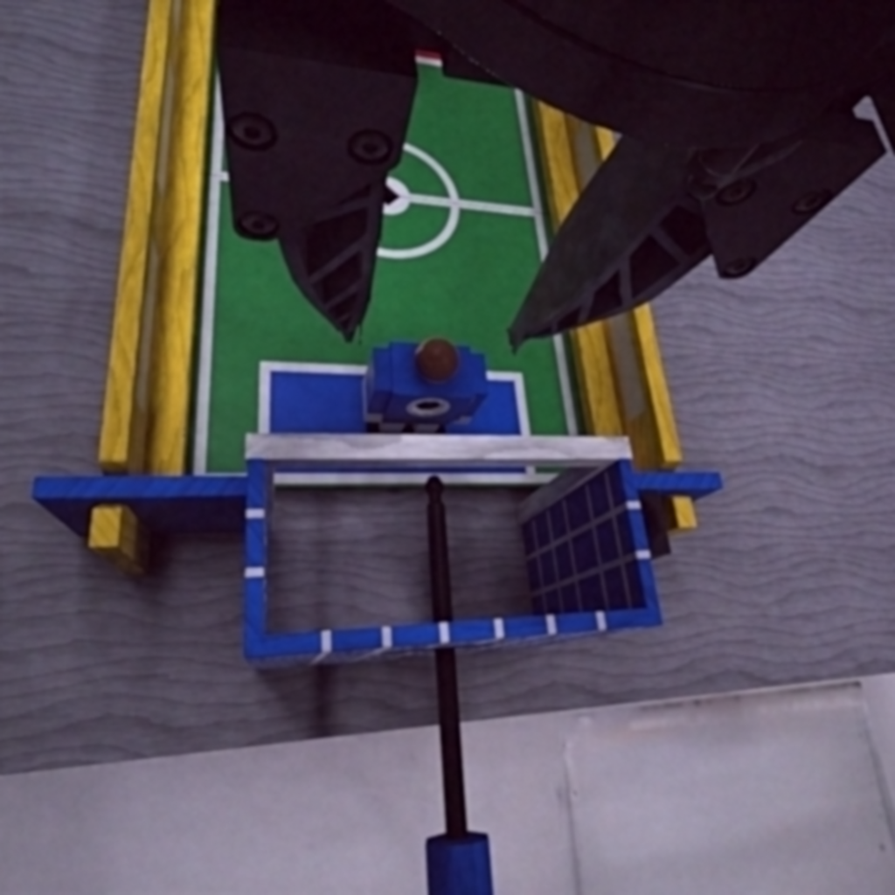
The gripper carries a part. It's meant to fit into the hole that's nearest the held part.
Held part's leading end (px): [433, 475]
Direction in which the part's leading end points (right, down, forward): [-0.07, -0.93, 0.35]
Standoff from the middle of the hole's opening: 21 mm
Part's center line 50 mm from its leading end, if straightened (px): [449, 674]
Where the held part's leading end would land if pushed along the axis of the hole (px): [428, 405]
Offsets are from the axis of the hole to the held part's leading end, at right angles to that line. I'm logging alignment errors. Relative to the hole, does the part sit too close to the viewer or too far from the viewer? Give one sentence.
It sits too close to the viewer.
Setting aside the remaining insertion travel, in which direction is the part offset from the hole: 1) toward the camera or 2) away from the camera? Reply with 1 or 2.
1
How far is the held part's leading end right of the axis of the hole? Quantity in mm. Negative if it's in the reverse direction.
0
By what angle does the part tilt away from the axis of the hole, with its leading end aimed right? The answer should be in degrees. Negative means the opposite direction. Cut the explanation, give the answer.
1
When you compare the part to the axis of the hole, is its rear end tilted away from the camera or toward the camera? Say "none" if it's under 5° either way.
none
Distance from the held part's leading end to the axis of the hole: 2 mm
